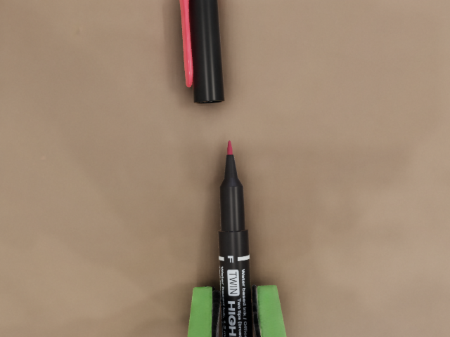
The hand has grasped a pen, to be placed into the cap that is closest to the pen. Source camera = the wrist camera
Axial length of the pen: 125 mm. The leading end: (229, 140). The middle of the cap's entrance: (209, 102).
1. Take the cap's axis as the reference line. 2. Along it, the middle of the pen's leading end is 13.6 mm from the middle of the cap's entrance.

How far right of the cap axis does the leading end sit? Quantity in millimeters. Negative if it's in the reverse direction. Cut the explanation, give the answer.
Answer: 6.2
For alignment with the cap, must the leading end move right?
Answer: No
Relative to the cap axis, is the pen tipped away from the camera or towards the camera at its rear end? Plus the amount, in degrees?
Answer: 6° towards
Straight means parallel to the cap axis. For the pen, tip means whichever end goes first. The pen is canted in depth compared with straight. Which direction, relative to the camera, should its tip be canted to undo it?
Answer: Toward the camera
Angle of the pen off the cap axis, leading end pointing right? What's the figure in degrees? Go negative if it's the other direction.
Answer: 1
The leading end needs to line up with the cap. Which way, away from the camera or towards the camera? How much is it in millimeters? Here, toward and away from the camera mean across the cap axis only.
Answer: Unclear from this view: somewhere between 7.0 mm towards and 12.0 mm away. A closer look or another angle would help.
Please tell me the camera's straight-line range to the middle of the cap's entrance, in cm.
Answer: 15.8 cm
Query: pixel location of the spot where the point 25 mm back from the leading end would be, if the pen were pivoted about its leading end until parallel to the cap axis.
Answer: (233, 210)
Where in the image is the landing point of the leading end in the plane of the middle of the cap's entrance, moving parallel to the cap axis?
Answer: (227, 101)
